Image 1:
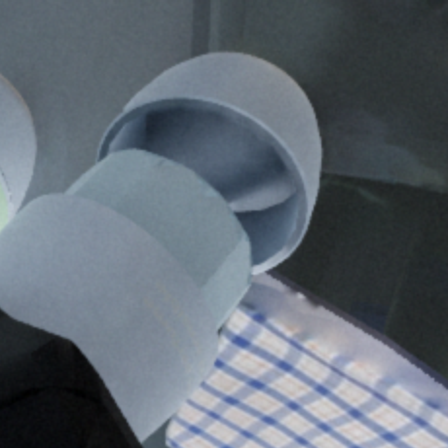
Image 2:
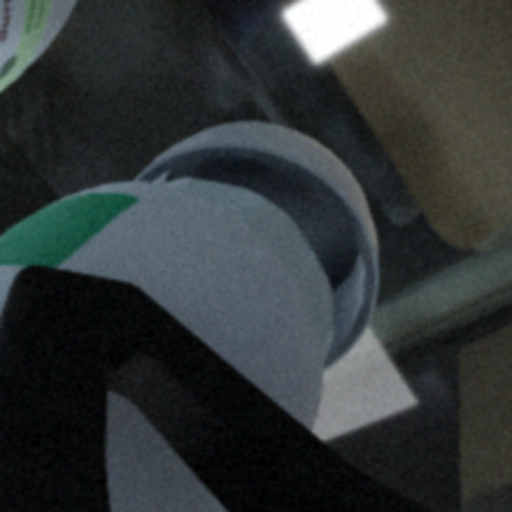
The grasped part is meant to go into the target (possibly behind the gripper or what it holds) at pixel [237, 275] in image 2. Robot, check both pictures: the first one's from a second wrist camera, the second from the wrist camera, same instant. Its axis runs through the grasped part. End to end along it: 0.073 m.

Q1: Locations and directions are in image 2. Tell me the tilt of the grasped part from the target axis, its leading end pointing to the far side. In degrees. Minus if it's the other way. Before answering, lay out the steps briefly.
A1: Leading end at (208, 303)
10 mm back along its center line: (184, 325)
If it were straight, that would be at (193, 334)
The difference has a component of 3.6 px to the near side
At about 4.83 px/mm, that's 3.6 / 4.83 = 0.7 mm
Its back end leans asin(0.7 / 10) = 4° that way, so its leading end points to the far side
Answer: +4
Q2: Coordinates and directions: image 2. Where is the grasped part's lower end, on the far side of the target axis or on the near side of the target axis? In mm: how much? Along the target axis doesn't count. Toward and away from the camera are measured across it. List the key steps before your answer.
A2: Image 2: leading end at (208, 303), target at (237, 275)
Image 1: leading end at (167, 233), target at (196, 196)
Let g be the gap along the axis, d the offset away from image 2's camera, and s the offset to the right in image 2
s ≈ -2.6 mm
In image 2 it looks 6.5 mm out along the axis: 0.53 g + 0.85 d + 0.01 s = 6.5
In image 1 it looks -1.9 mm across the axis (right is positive): 0.81 d + 0.59 s = -1.9
Solving: g = 13.0 mm, d = -0.5 mm
Answer: 0.5 mm to the near side
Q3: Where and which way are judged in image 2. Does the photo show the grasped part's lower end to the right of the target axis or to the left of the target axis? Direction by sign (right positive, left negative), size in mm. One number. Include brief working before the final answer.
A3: Leading end at (208, 303), target at (237, 275)
Gap along the axis ≈ 13.0 mm
Pushed straight in, it lands at (225, 268)
Its miss has a component of 13.7 px left
Scale that way ≈ 5.28 px/mm
Offset = 13.7 / 5.28 = 2.6 mm
Answer: -2.6
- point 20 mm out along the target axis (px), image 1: (165, 253)
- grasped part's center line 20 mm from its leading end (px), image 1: (116, 290)
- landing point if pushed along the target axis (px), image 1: (186, 198)
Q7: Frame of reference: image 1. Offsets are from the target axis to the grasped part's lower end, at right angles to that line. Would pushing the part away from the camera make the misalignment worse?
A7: Yes
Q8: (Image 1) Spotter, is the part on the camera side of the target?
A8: No
